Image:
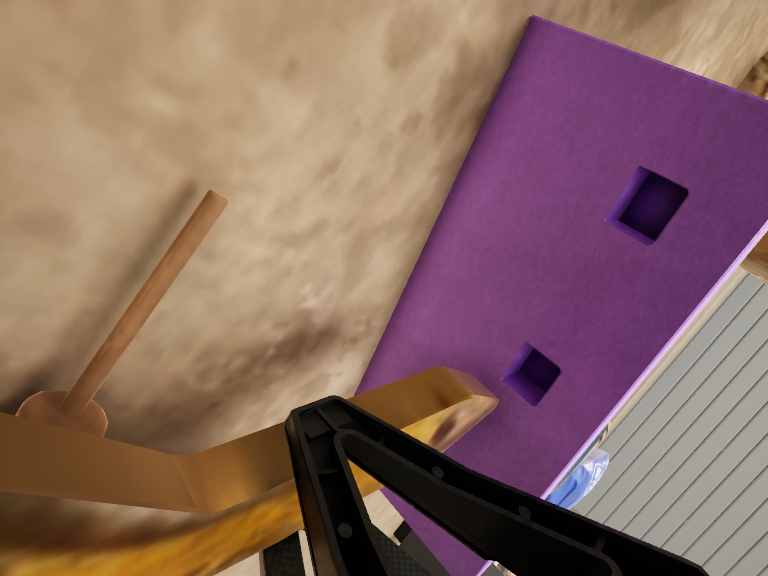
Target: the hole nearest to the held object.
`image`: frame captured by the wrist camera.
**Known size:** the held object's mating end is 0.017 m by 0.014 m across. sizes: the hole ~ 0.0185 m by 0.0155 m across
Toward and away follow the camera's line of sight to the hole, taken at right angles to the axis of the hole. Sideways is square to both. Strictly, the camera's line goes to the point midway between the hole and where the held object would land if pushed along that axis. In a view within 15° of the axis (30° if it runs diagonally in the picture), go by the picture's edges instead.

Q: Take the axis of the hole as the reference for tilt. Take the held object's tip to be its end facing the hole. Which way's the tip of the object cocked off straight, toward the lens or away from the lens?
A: Toward
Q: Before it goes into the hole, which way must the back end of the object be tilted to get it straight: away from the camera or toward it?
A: The back end must be tilted 5° toward the camera.
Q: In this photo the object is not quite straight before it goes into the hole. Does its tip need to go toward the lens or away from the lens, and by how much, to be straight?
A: Away from the lens, 5°
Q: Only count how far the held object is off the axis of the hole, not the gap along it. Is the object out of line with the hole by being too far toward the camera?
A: No
